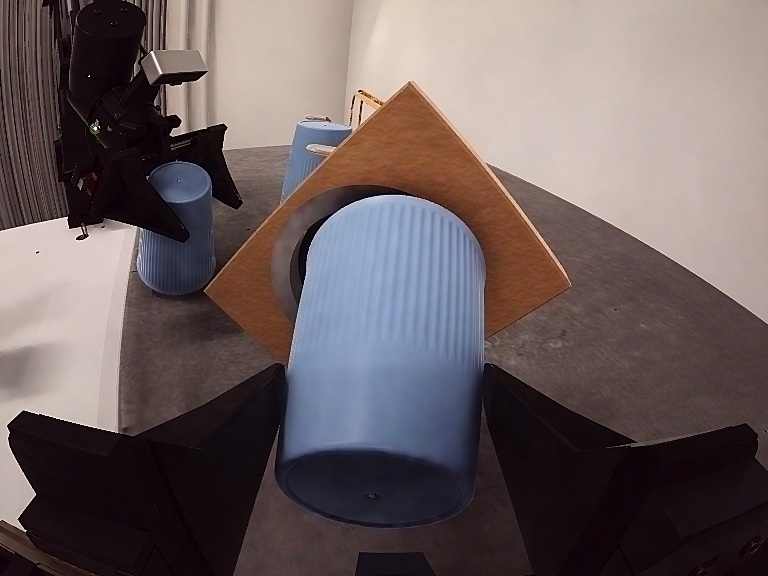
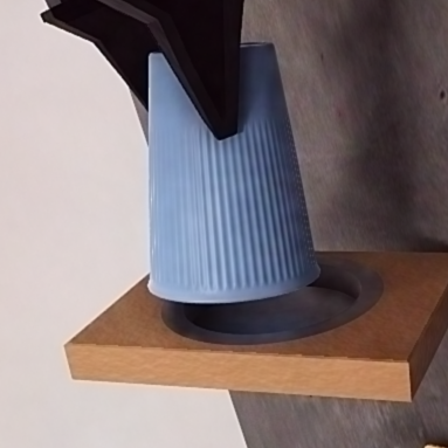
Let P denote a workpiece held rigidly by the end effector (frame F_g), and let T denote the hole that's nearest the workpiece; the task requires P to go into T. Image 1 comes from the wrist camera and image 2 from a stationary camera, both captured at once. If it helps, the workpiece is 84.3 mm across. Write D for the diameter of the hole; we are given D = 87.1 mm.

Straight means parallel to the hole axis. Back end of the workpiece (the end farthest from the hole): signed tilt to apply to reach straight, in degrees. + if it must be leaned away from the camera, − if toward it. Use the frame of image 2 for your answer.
-6°

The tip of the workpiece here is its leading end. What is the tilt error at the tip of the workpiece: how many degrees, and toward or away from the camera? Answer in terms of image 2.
6° toward the camera

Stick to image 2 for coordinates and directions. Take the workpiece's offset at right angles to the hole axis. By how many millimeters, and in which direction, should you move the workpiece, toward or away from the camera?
8.0 mm toward the camera

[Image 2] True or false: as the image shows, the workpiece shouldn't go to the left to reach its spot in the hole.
True

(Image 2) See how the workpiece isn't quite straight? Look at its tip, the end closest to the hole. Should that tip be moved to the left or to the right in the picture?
Right

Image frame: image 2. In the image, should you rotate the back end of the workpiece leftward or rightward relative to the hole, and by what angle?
Leftward, 3°

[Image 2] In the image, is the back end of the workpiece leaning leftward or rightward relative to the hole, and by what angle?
Rightward, 3°
